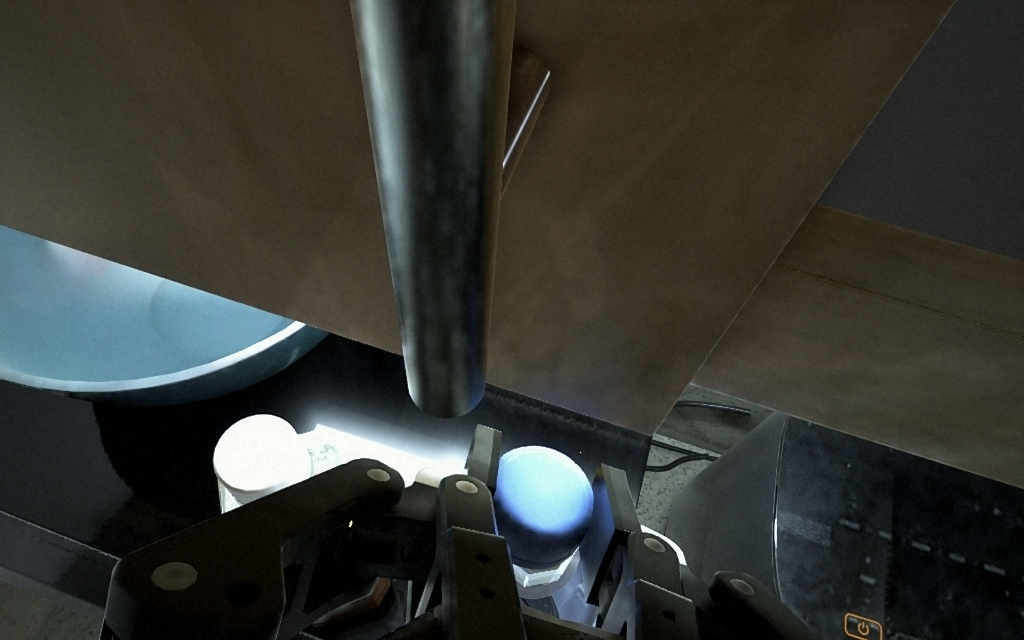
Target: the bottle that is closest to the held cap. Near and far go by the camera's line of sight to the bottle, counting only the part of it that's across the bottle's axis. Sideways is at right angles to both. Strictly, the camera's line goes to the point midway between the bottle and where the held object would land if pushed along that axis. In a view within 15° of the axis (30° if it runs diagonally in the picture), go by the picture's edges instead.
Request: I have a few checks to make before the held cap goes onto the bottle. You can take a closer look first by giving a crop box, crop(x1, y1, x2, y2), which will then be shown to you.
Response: crop(420, 430, 610, 620)
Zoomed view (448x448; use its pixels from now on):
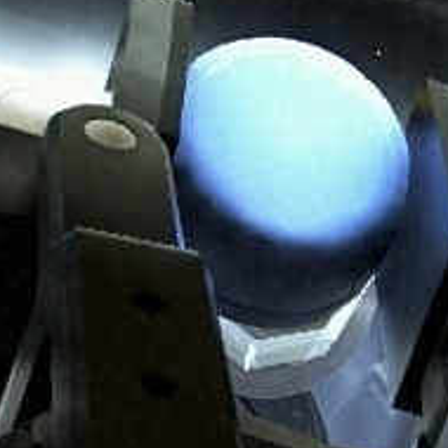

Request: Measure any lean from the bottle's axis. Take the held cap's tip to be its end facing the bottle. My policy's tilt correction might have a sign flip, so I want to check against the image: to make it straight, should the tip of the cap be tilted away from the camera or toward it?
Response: The tip should be tilted away from the camera.

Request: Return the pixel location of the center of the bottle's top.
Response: [275, 242]

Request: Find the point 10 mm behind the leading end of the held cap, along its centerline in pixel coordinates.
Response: [282, 159]

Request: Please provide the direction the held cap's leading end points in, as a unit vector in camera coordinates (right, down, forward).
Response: [-0.23, 0.71, 0.67]

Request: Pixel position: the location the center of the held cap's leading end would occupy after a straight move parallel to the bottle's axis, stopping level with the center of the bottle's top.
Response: [250, 228]

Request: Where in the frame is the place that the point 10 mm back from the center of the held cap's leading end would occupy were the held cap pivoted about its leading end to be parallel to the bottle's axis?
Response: [270, 178]

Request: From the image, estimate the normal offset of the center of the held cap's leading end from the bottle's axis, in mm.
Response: 3.6 mm
